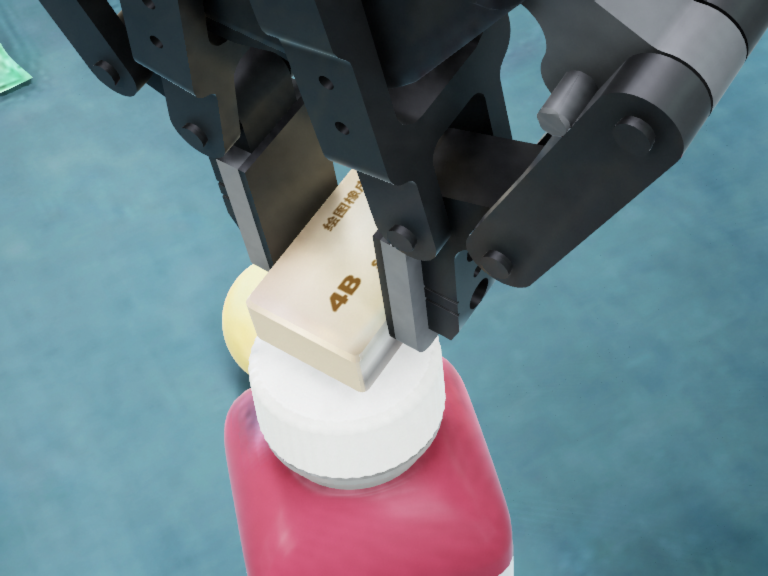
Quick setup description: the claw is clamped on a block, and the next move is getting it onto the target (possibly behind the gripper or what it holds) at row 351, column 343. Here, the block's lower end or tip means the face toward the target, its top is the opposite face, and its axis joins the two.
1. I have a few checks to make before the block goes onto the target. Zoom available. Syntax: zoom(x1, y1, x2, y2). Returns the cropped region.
zoom(250, 0, 720, 470)
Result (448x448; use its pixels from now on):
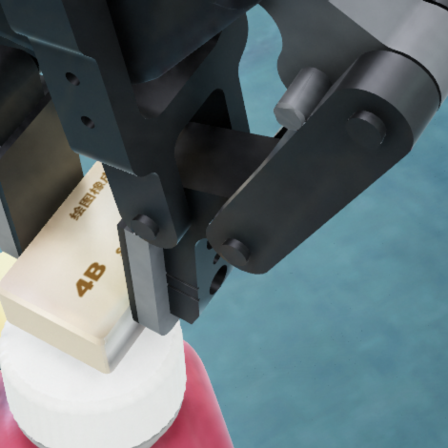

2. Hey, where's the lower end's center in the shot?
(114, 270)

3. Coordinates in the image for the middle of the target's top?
(89, 335)

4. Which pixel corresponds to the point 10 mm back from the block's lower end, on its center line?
(109, 244)

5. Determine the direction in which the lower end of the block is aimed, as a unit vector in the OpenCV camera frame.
[0.09, 0.53, 0.84]

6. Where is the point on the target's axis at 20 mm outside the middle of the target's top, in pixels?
(79, 270)

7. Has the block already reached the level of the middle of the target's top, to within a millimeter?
No

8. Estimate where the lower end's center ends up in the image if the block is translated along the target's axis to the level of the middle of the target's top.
(118, 305)

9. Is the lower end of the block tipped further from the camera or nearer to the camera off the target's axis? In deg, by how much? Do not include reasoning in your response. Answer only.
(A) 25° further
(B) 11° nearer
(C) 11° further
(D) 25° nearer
C

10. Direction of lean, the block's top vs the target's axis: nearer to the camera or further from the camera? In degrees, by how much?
11° nearer

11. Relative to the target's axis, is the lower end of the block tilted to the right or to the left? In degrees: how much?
2° right

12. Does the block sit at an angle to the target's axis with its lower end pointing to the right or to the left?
Right

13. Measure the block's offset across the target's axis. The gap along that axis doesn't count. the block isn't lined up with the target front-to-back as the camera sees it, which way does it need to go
forward, toward the camera

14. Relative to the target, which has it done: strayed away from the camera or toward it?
away

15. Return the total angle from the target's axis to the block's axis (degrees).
11
